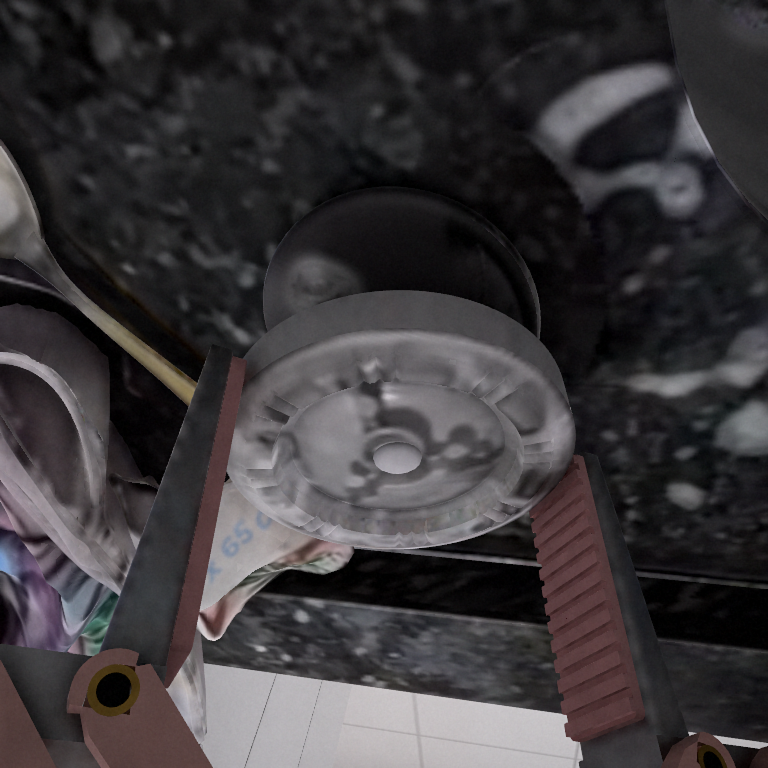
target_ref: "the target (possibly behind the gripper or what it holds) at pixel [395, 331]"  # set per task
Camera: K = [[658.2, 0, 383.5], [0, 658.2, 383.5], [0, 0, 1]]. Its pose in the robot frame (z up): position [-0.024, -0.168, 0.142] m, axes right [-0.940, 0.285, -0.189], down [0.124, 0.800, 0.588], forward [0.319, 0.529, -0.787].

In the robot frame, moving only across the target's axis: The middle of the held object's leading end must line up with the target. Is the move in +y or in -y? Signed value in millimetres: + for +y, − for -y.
-12.6

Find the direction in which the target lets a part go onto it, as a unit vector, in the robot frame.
[0.00, 0.00, -1.00]

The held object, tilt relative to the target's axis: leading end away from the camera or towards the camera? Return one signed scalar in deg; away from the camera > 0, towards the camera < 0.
-7

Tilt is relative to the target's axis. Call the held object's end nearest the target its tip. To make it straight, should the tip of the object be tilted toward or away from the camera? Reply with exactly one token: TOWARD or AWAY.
AWAY

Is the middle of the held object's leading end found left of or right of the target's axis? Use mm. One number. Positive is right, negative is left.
+6.5

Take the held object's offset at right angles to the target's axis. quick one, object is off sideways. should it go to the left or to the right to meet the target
to the left

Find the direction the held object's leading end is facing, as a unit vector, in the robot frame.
[0.14, -0.21, -0.97]

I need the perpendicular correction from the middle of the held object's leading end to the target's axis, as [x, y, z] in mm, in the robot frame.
[0.2, -12.6, 0.0]

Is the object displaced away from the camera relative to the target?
Yes

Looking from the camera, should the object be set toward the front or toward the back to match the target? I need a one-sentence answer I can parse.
It should be set toward the front.

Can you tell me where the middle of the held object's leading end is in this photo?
x=396, y=420

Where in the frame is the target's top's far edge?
x=366, y=430

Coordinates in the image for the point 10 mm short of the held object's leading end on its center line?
x=397, y=454

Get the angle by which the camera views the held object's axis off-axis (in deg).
49°

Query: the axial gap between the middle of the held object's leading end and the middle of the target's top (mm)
19.7 mm

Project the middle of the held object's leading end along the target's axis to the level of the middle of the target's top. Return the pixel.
x=409, y=372
